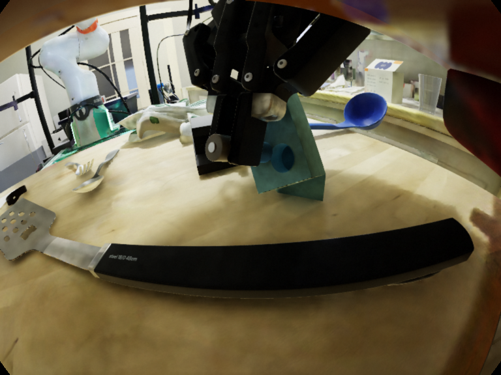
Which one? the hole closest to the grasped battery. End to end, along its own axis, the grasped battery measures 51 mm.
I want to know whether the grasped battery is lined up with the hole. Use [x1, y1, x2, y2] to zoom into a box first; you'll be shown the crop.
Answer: [180, 100, 310, 230]
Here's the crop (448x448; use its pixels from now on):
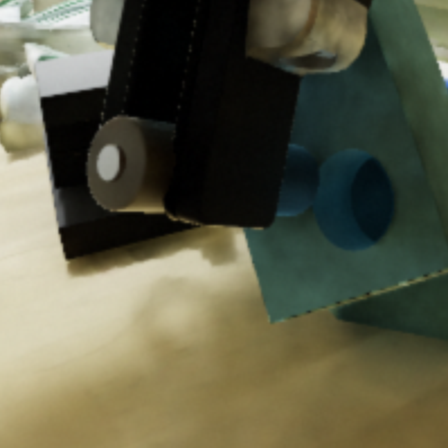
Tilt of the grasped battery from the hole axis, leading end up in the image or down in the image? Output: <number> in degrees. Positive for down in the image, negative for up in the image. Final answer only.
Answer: 6
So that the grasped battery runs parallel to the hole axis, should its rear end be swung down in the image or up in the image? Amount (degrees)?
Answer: 6 degrees down
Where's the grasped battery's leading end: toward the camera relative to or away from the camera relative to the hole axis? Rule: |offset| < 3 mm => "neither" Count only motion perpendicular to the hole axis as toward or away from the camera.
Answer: Away
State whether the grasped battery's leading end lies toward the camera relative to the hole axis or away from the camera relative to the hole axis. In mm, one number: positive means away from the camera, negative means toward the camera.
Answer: 13
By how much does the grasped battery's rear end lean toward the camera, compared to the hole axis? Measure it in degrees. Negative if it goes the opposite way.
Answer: 1
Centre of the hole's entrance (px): [351, 200]
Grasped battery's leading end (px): [294, 181]
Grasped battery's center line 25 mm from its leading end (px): [214, 167]
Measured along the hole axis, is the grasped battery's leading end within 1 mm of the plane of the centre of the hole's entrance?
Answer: Yes
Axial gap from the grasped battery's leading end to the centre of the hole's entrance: 1 mm
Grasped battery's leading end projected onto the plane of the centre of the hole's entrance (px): [295, 181]
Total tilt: 6 degrees
